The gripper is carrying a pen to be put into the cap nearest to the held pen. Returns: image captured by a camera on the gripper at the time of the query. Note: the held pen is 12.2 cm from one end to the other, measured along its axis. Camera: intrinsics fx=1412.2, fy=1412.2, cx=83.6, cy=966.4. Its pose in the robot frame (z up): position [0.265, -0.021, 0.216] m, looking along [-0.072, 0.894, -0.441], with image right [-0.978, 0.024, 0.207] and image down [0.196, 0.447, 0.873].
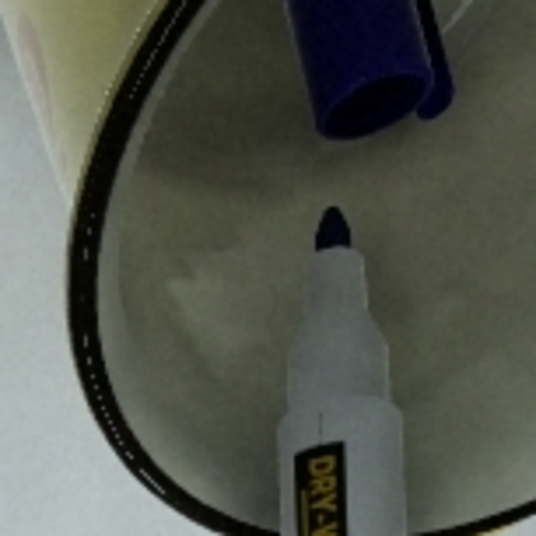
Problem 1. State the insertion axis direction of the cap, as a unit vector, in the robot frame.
[0.07, -0.48, -0.87]
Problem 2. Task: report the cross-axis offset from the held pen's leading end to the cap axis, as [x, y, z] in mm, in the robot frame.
[-10.7, 4.0, -3.0]
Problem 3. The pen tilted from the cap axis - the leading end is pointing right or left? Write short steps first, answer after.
Leading end at x=331, y=207
30 mm back along its center line: x=339, y=436
If it were straight, that would be at x=391, y=441
The difference has a component of 47.2 px left
At about 8.32 px/mm, that's 47.2 / 8.32 = 5.7 mm
Its rear end leans asin(5.7 / 30) = 11° that way, so its leading end points right
Final answer: right
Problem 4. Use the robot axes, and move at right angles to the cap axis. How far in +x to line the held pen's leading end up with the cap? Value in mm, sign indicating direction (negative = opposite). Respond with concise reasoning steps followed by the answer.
Move right ≈ 8.0 mm, along [-0.92, -0.36, 0.12]
Move away from the camera ≈ 8.6 mm, along [-0.37, 0.80, -0.47]
x: 8.0 × -0.92 + 8.6 × -0.37 = -10.5 mm
Final answer: -10.5
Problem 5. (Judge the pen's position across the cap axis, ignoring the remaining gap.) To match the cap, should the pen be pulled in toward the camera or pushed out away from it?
Pushed out
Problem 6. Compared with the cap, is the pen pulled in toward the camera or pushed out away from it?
Pulled in
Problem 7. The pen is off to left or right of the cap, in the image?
Left
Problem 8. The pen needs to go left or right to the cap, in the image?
Right
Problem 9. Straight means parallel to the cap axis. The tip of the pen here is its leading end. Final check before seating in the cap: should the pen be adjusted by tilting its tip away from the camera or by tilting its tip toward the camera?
It should be adjusted by tilting its tip 12° toward the camera.
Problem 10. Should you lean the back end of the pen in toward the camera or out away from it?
away
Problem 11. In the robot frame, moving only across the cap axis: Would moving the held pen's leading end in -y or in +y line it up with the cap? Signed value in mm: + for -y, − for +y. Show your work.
Move right ≈ 8.0 mm, along [-0.92, -0.36, 0.12]
Move away from the camera ≈ 8.6 mm, along [-0.37, 0.80, -0.47]
y: 8.0 × -0.36 + 8.6 × 0.8 = 4.0 mm
Final answer: -4.0
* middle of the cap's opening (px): x=374, y=106
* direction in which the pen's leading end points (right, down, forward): [-0.02, -1.00, 0.09]
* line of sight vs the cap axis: 66°
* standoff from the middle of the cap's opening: 13.3 mm
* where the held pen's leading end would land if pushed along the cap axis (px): x=305, y=102
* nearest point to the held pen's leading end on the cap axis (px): x=400, y=207
